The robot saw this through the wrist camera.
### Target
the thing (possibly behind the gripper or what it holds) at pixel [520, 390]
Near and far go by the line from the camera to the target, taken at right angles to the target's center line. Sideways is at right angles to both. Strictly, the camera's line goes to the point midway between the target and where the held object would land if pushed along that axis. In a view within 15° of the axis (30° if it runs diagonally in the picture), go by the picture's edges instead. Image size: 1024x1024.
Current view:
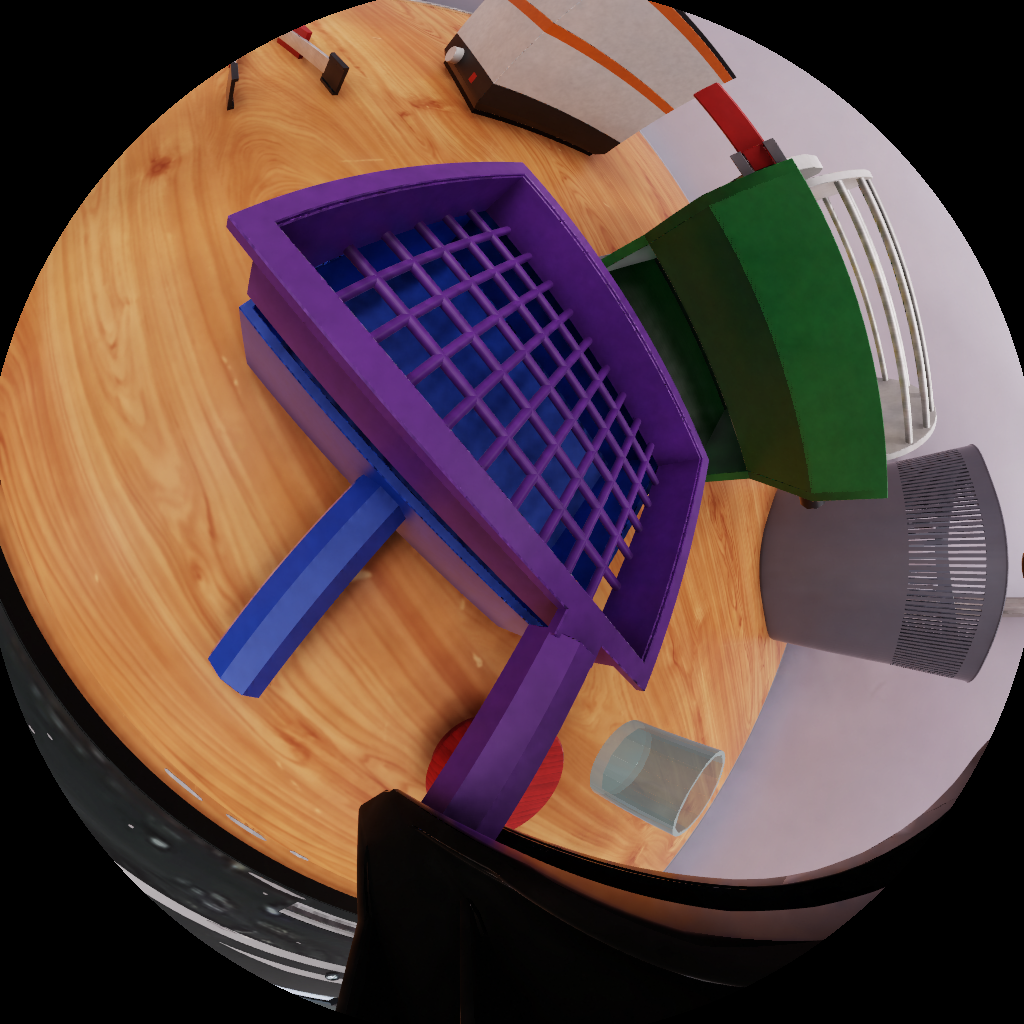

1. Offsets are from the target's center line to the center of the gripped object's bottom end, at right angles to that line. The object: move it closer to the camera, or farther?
Farther
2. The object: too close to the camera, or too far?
Too close
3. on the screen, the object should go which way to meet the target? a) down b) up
b
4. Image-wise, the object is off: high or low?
Low
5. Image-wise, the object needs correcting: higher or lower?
Higher
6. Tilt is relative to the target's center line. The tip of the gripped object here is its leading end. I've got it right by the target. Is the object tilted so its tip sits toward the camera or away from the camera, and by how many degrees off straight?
Tip toward the camera, 7.7°
